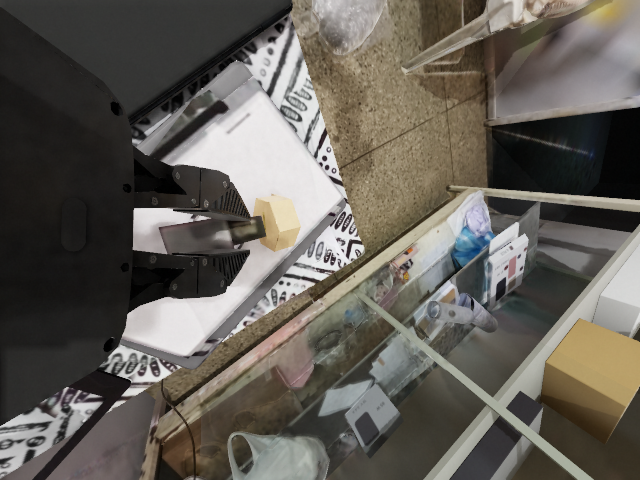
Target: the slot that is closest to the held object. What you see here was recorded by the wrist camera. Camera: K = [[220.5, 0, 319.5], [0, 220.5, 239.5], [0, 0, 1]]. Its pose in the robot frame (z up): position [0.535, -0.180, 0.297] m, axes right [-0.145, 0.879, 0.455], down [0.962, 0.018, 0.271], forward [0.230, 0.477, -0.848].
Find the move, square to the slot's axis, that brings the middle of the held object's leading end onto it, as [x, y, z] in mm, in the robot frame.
[4.1, -2.9, -15.1]
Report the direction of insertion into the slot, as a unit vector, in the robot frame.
[-0.20, 0.95, -0.24]
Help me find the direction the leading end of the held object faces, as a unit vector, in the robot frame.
[-0.20, 0.95, -0.25]
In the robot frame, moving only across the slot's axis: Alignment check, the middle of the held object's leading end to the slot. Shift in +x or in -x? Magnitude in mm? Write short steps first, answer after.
Move down in the image ≈ -0.8 mm, along [0.93, 0.26, 0.26]
Move away from the camera ≈ 15.9 mm, along [0.31, -0.17, -0.94]
x: -0.8 × 0.93 + 15.9 × 0.31 = 4.2 mm
=> 4.2 mm +x
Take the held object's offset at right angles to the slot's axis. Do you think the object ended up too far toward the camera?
Yes
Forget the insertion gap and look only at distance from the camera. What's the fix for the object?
Move it away from the camera.
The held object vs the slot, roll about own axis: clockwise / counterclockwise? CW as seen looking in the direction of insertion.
counterclockwise
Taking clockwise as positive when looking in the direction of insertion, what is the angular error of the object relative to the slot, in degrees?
-11°
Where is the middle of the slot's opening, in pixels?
(264,224)
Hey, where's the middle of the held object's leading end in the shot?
(264,225)
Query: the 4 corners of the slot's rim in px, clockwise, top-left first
(262,214), (264,214), (266,235), (264,234)
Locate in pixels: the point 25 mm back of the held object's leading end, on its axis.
(240,231)
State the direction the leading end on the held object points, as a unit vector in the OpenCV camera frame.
[0.75, -0.25, 0.61]
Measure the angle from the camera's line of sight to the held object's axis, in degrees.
65
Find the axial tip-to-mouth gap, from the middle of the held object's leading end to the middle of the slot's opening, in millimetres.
8.3
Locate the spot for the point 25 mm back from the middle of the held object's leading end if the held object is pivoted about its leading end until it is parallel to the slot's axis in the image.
(240,231)
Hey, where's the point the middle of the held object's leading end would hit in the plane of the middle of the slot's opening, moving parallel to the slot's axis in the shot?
(271,224)
